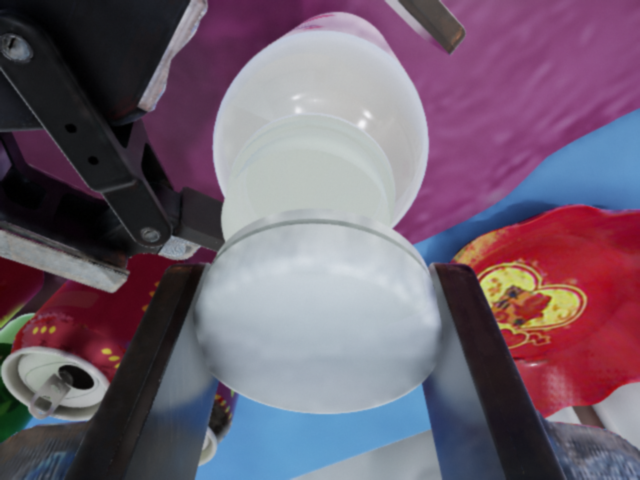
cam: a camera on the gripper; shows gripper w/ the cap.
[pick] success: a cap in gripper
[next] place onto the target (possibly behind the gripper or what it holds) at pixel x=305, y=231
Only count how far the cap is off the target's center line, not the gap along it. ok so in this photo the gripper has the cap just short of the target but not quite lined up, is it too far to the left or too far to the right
too far to the right

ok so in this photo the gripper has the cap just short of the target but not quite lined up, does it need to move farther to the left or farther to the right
farther to the left

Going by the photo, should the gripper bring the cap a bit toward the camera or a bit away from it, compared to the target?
A bit toward the camera, 4.2 mm.

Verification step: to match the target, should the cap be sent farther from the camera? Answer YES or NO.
NO

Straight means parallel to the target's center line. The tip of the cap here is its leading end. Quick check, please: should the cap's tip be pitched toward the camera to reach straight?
No

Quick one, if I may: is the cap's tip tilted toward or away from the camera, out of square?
Toward

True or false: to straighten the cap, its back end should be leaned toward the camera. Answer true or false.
true
